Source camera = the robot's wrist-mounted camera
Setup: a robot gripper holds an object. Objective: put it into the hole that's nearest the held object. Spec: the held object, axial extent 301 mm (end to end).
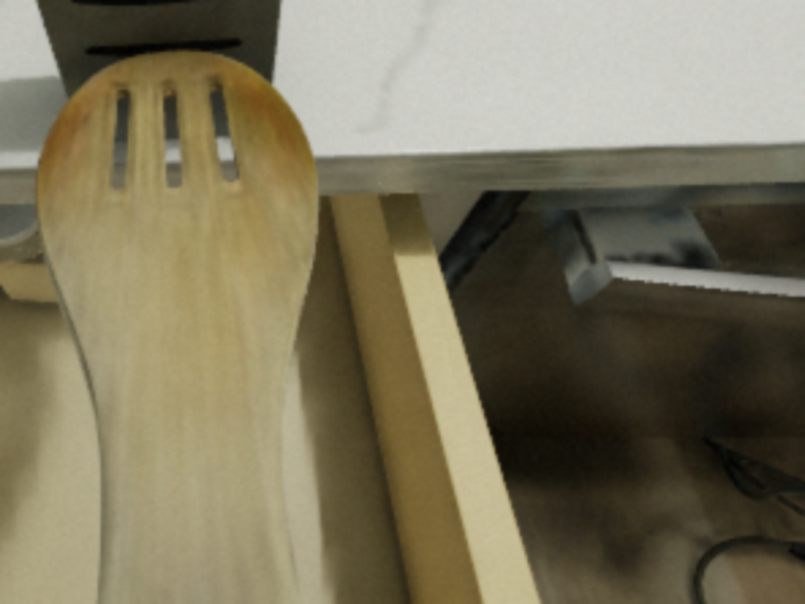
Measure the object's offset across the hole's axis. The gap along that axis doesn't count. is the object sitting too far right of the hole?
yes
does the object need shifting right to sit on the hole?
no
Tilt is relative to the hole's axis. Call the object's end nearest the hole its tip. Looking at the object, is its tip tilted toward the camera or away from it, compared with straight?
away
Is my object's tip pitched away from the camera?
Yes.
